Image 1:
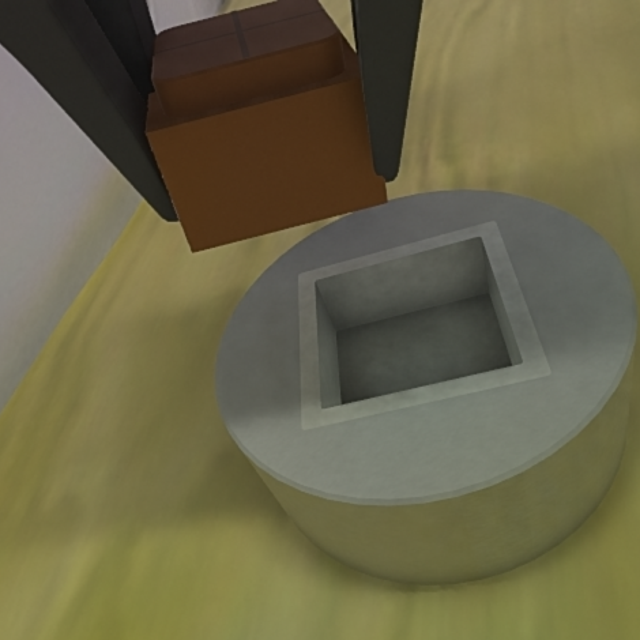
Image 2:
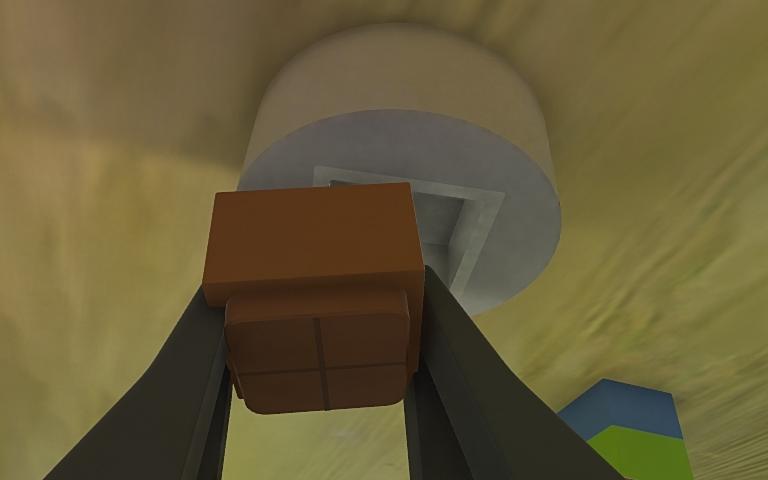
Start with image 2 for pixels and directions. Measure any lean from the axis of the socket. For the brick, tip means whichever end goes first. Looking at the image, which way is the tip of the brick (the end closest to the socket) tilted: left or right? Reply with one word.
left

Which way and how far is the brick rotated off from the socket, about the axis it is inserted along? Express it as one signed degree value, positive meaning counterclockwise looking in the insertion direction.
+9°

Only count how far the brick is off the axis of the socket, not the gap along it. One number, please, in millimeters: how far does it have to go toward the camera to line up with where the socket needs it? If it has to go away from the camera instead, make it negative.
-19 mm

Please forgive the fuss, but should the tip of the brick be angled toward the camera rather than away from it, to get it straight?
Yes

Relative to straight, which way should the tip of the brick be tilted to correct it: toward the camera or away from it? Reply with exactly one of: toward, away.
toward

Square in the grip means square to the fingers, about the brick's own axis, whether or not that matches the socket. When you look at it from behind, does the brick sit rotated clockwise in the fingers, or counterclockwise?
counterclockwise

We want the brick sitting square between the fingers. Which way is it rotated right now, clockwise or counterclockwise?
Right now it's rotated counterclockwise, by 9°.

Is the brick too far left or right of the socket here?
left

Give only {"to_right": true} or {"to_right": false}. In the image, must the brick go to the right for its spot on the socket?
{"to_right": true}
